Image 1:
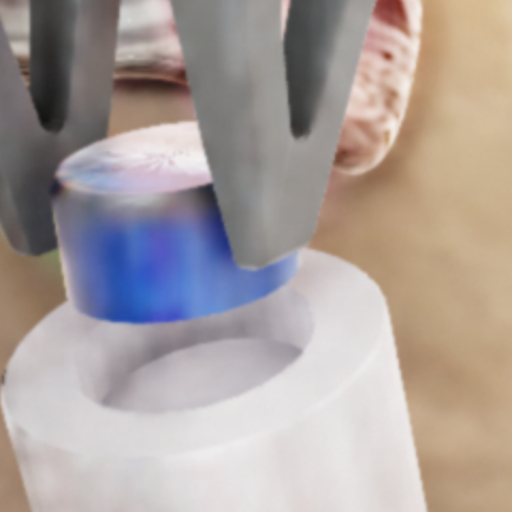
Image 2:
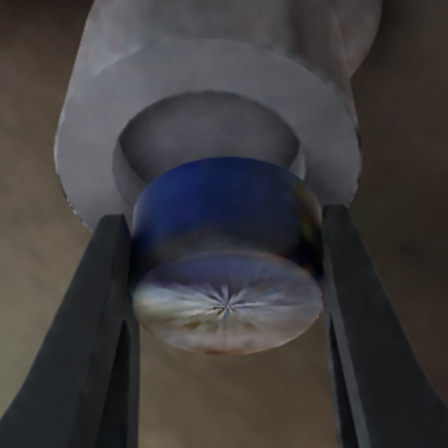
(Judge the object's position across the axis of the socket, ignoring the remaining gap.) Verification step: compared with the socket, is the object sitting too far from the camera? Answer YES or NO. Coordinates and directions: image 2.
YES

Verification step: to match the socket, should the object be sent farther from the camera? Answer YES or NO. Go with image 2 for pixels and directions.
NO

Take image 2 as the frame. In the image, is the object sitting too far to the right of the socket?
Yes

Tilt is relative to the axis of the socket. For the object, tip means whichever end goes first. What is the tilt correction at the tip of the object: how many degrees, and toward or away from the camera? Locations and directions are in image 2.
8° away from the camera

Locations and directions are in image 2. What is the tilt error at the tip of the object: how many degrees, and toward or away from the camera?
8° toward the camera
